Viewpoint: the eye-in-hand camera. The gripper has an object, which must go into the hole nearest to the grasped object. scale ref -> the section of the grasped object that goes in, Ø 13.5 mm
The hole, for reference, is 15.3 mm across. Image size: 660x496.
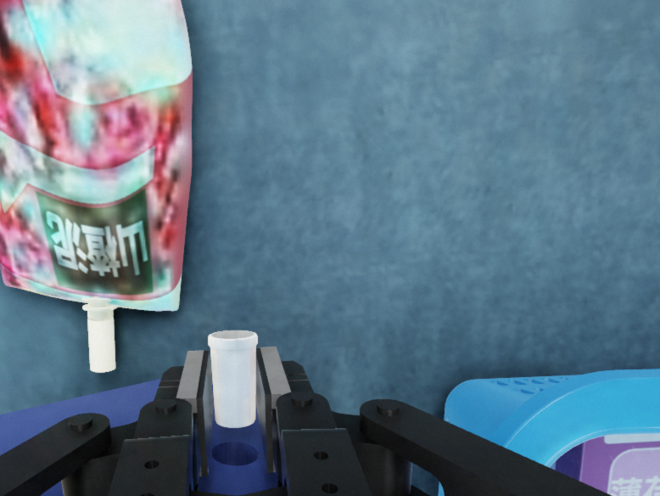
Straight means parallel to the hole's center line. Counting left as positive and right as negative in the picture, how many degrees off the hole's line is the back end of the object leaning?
4°
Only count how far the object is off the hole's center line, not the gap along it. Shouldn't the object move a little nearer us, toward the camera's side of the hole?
No
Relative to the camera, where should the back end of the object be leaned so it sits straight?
Toward the camera
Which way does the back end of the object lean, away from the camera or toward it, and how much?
Away from the camera, 4 degrees.
